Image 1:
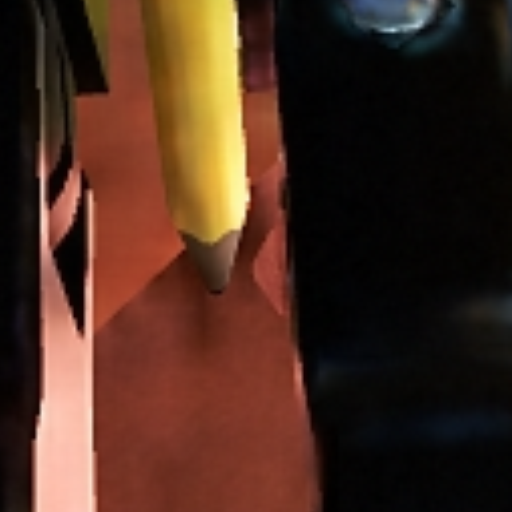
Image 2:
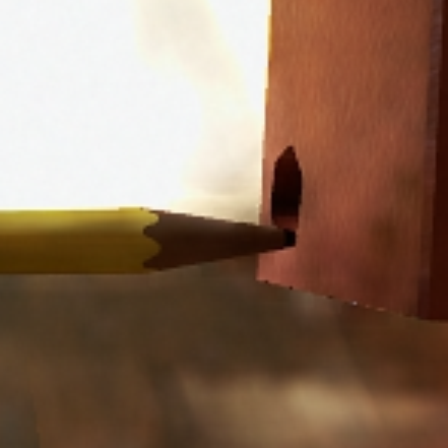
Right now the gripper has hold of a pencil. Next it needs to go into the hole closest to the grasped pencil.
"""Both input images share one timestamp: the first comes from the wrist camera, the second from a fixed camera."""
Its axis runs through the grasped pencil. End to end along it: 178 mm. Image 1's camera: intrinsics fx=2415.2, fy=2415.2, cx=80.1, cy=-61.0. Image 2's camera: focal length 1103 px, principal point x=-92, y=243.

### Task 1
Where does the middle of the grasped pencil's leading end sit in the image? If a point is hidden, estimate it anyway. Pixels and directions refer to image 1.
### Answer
x=216, y=288

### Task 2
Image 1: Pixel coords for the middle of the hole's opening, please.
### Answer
x=313, y=266

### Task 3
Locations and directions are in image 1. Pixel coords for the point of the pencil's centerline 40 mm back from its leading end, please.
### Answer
x=192, y=63

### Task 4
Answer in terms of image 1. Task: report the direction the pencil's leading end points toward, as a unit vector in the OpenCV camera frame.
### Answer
[0.10, 0.59, 0.80]

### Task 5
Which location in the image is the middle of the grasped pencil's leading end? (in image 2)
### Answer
x=297, y=238

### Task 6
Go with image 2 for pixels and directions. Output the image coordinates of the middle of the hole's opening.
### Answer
x=285, y=195

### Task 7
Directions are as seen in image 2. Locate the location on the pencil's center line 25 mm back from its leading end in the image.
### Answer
x=67, y=241

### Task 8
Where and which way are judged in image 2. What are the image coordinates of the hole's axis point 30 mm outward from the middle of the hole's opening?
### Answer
x=29, y=188

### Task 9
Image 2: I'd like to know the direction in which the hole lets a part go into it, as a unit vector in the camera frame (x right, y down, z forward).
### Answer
[1.00, 0.03, -0.03]

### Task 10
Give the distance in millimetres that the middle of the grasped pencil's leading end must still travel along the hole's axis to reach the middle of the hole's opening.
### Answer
1.2 mm

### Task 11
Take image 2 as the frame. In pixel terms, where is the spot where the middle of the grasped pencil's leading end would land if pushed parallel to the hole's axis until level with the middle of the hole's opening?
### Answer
x=308, y=238

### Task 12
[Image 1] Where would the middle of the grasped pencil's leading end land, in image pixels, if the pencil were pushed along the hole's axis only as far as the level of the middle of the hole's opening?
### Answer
x=217, y=293

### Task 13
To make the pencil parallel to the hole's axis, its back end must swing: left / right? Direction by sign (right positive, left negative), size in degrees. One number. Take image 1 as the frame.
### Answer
-1

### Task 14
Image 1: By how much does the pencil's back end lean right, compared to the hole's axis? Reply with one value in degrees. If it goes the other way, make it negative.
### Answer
1

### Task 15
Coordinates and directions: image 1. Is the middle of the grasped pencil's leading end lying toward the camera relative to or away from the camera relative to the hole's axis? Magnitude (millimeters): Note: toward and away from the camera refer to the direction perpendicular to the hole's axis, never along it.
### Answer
toward, 1.9 mm

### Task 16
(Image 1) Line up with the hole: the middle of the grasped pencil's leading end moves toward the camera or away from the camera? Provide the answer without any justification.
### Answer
away

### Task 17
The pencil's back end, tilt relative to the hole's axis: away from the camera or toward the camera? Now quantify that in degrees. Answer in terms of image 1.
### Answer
away, 4 degrees

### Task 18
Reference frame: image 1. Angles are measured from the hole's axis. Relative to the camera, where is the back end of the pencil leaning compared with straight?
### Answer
Away from the camera

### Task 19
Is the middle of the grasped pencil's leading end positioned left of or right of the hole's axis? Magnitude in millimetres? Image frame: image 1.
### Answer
left, 9.6 mm
